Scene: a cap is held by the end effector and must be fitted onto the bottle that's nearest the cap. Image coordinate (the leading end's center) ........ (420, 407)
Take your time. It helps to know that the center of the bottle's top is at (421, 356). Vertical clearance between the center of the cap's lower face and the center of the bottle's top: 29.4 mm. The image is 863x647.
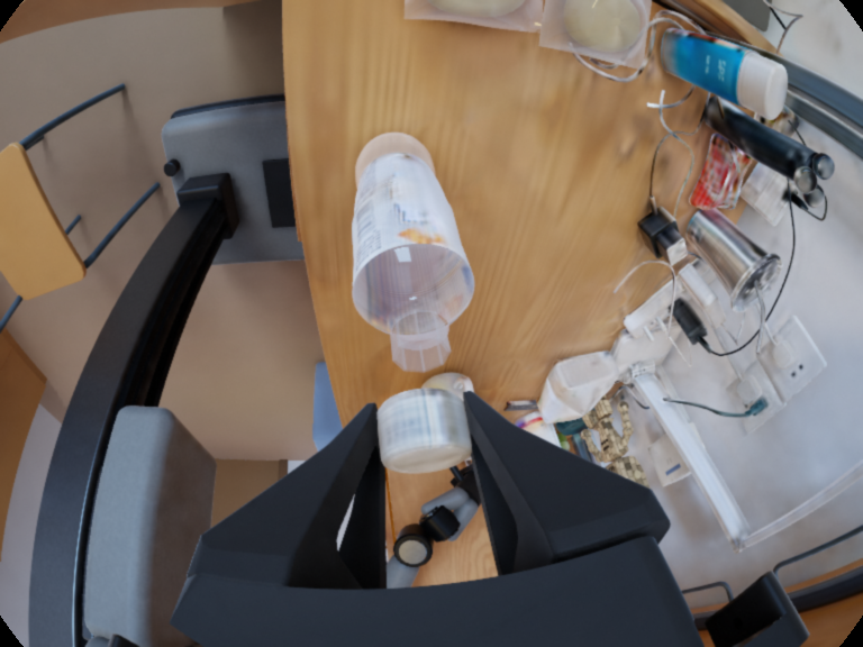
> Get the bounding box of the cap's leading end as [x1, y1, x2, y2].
[379, 386, 459, 424]

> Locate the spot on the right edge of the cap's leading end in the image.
(459, 401)

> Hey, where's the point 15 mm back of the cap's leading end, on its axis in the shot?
(425, 448)

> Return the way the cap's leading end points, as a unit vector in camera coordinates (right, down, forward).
[-0.14, -0.75, 0.64]

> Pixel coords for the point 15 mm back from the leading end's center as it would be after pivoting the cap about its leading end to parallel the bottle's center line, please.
(426, 448)

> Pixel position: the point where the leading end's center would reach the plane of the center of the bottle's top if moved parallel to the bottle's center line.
(410, 340)

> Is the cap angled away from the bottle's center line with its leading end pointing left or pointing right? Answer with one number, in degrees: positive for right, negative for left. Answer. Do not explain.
+1

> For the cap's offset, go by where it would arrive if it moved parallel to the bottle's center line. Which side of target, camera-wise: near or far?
Near.

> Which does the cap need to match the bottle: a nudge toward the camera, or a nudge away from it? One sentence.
It needs a nudge away from the camera.
